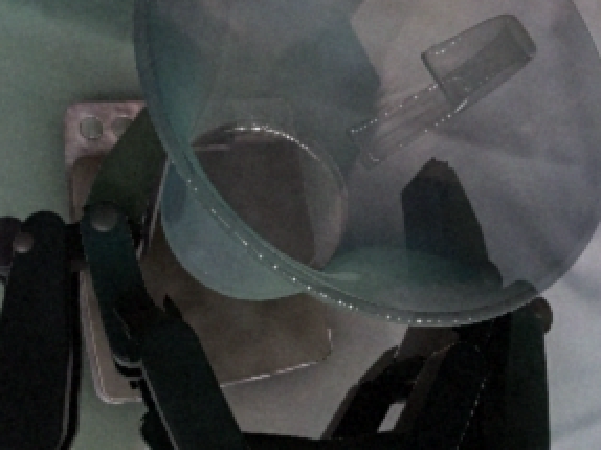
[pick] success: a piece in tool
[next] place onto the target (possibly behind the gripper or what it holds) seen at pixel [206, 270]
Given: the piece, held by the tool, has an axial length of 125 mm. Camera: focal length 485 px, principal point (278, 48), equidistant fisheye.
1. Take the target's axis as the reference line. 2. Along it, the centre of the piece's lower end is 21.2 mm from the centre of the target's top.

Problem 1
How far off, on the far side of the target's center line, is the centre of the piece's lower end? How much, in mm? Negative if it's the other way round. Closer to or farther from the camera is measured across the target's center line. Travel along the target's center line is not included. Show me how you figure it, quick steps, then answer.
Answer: Leading end at (254, 208), target at (206, 270)
Gap along the axis ≈ 21.2 mm
Pushed straight on, it lands at (236, 212)
Its miss has a component of 33.5 px away from the camera
Scale that way ≈ 2.33 px/mm
Offset = 33.5 / 2.33 = 14.4 mm
Answer: +14.4

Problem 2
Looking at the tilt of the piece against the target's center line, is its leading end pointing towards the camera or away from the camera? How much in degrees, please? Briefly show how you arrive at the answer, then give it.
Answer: Leading end at (254, 208)
50 mm back along its center line: (292, 170)
If it were straight, that would be at (314, 193)
The difference has a component of 18.6 px towards the camera
At about 3.12 px/mm, that's 18.6 / 3.12 = 6.0 mm
Its tail end leans asin(6.0 / 50) = 7° that way, so its leading end points away from the camera
Answer: 7 degrees away

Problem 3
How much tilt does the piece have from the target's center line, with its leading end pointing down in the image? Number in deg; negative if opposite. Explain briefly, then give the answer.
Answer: Leading end at (254, 208)
50 mm back along its center line: (292, 170)
If it were straight, that would be at (314, 193)
The difference has a component of 24.3 px up in the image
At about 3.42 px/mm, that's 24.3 / 3.42 = 7.1 mm
Its tail end leans asin(7.1 / 50) = 8° that way, so its leading end points down in the image
Answer: +8
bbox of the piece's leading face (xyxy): [160, 123, 340, 300]
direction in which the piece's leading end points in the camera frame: [-0.26, 0.51, 0.82]
